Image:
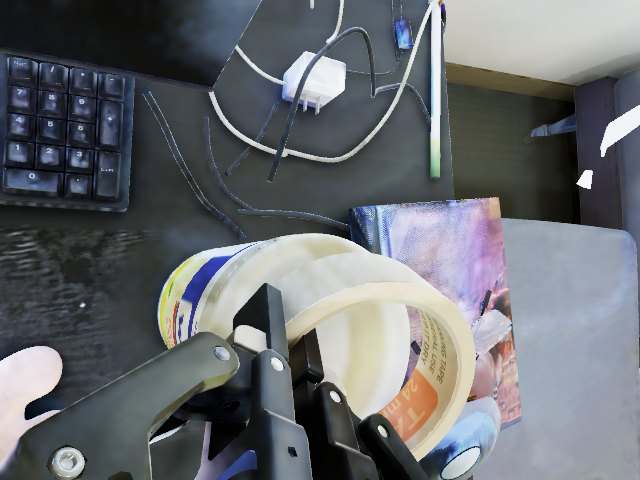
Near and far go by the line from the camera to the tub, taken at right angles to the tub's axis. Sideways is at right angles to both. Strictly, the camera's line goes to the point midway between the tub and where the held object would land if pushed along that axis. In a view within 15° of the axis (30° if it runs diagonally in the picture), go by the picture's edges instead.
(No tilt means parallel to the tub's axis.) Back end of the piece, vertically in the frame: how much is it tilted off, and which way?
23°, down

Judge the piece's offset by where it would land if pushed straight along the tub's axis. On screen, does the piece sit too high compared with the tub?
No

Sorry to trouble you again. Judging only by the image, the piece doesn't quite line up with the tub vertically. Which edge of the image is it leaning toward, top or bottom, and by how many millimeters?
Bottom, 1.1 mm

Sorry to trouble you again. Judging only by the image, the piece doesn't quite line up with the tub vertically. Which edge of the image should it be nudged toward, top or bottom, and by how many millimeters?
Top, 1.1 mm
